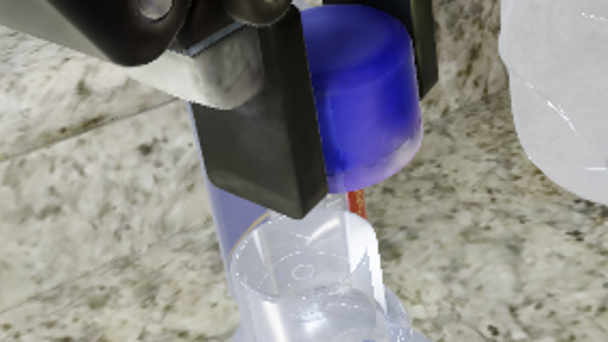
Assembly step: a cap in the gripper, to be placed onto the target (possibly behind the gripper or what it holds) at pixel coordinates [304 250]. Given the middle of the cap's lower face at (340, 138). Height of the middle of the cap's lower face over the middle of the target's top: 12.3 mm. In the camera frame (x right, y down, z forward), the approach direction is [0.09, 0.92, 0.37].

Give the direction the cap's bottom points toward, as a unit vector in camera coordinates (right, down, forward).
[0.08, 0.88, 0.47]

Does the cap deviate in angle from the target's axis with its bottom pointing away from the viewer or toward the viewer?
away

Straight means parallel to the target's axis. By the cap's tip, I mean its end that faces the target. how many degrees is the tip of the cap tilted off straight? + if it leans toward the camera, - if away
-6°

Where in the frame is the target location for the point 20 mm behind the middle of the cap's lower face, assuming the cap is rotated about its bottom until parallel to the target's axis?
(325, 40)

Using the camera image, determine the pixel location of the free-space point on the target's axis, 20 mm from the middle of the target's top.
(285, 151)

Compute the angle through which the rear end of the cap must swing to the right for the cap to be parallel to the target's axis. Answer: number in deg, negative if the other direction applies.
1

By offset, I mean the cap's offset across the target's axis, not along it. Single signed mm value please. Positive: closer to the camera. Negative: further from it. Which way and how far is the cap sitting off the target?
-14

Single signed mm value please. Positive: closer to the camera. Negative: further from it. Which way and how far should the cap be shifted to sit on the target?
14

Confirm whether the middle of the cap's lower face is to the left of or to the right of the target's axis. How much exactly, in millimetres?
right, 10 mm

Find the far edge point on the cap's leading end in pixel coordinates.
(330, 93)

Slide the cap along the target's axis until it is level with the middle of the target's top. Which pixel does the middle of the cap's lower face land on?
(349, 194)

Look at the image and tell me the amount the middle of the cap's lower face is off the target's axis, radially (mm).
17 mm
